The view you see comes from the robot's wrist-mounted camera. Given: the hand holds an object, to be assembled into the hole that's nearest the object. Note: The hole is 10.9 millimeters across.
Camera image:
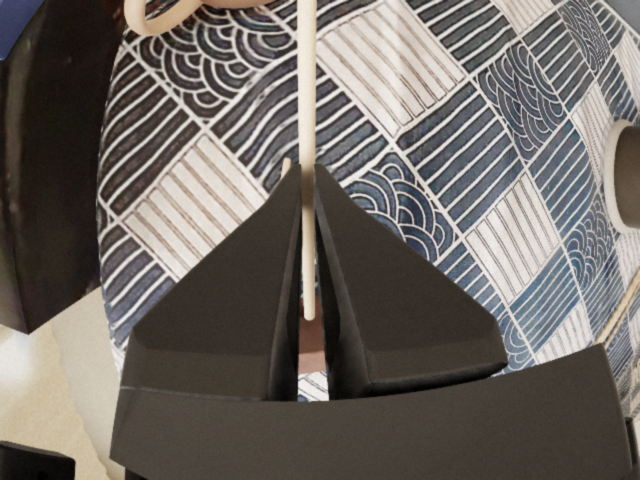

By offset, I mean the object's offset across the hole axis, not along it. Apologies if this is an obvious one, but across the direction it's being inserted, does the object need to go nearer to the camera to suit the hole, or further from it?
further

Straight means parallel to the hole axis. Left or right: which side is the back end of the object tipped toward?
Left

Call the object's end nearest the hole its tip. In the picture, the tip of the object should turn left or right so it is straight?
left

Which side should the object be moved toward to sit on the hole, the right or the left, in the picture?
left

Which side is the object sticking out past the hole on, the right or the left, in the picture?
right

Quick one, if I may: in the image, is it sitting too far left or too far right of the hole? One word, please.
right
